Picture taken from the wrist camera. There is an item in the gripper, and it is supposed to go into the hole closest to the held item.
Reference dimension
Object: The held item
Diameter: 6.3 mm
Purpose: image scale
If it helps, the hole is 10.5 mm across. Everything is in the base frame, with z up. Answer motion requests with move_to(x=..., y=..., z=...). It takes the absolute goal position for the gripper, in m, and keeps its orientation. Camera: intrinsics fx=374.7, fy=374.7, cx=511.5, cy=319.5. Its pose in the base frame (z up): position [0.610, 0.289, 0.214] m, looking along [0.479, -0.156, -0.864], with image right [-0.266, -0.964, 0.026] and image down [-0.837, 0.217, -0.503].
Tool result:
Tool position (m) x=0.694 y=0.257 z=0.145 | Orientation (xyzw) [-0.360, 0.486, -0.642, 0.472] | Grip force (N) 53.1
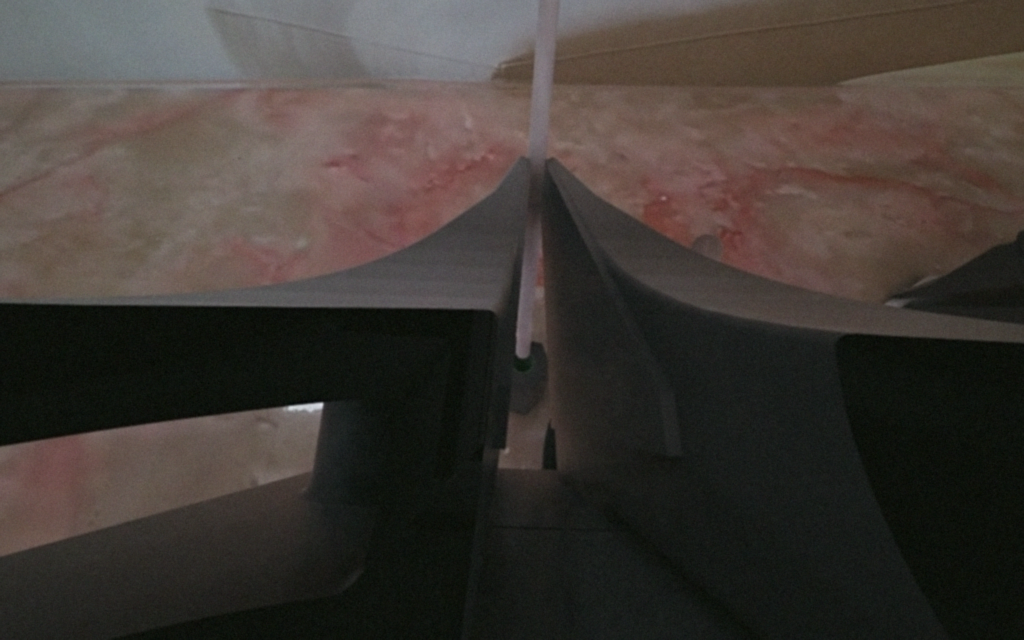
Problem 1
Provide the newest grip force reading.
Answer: 53.1 N
